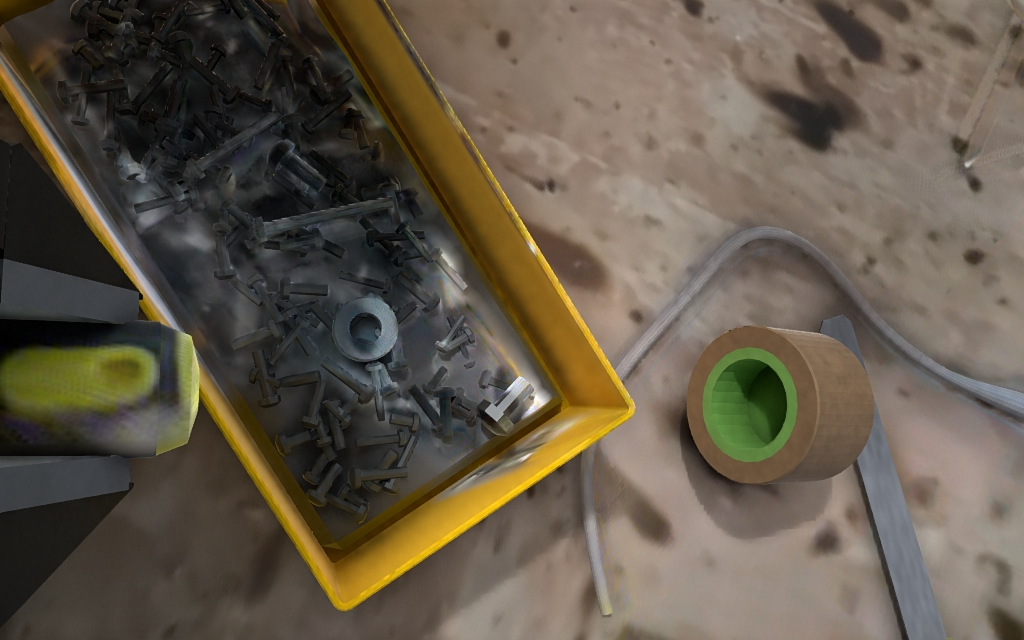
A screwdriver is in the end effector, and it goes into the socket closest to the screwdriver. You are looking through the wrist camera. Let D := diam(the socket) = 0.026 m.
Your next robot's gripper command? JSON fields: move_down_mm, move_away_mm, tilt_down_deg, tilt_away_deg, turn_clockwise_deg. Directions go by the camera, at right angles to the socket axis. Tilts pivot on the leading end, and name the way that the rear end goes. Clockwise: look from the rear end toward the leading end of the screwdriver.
{"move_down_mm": -0.2, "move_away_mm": -3.3, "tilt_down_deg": -1, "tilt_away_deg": -18, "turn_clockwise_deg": 0}
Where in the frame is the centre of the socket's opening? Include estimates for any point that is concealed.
(747, 404)
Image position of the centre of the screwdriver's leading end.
(198, 389)
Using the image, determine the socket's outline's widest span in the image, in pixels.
92 px
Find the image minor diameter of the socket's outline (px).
76 px
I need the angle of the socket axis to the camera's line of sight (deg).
36 degrees
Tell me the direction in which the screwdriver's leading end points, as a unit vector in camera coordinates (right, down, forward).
[0.93, 0.04, 0.37]
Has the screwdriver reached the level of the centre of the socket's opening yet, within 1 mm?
No
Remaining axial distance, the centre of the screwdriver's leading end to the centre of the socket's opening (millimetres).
156.1 mm
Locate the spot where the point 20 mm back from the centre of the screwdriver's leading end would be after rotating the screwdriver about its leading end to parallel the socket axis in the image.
(76, 386)
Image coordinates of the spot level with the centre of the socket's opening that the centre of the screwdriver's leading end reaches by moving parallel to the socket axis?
(737, 404)
